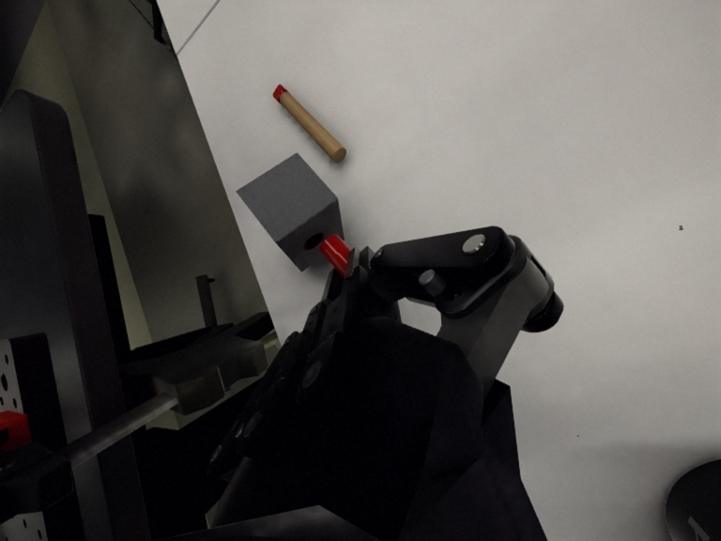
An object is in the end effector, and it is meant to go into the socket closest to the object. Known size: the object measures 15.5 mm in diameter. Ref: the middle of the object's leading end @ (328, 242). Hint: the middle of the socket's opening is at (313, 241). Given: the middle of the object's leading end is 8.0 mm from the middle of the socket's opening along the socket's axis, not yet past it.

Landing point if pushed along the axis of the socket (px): (321, 233)
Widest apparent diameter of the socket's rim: 24 px
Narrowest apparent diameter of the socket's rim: 10 px
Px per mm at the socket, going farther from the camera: 0.6
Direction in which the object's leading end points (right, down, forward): [-0.64, -0.75, 0.16]
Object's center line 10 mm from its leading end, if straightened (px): (337, 253)
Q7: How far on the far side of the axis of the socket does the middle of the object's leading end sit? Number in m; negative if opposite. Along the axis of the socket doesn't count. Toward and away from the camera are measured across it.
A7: -0.0026
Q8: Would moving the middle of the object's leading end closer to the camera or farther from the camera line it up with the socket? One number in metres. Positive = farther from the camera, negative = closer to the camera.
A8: 0.0026
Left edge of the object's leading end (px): (319, 249)
